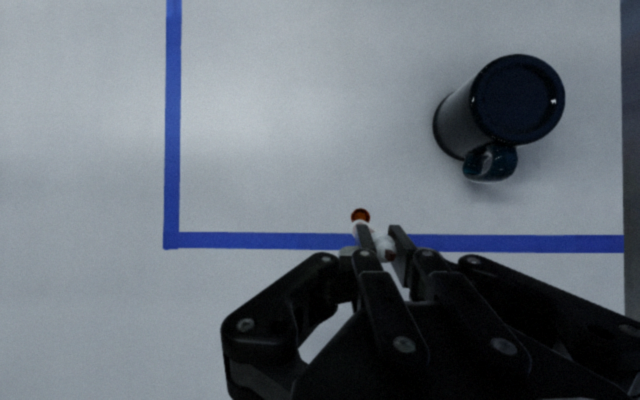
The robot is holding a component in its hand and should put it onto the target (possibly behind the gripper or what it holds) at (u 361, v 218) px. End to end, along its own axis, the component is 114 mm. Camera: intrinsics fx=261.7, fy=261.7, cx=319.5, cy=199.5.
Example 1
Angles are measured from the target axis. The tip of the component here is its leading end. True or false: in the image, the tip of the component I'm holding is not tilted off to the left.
False
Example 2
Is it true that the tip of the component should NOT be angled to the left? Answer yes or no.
yes
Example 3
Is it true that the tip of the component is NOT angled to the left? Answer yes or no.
no
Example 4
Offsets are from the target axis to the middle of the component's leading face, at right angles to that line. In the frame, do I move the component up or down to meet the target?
up
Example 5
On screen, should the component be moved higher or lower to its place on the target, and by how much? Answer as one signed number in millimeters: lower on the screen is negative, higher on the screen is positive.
+9.8 mm
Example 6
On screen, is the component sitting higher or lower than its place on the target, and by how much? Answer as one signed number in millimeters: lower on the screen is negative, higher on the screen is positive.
-9.8 mm
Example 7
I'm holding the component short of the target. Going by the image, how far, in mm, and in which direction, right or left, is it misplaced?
1.8 mm, left
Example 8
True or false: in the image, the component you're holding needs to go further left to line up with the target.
False
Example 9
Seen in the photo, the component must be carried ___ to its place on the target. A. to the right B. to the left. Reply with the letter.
A
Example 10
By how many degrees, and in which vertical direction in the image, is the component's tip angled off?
2° up
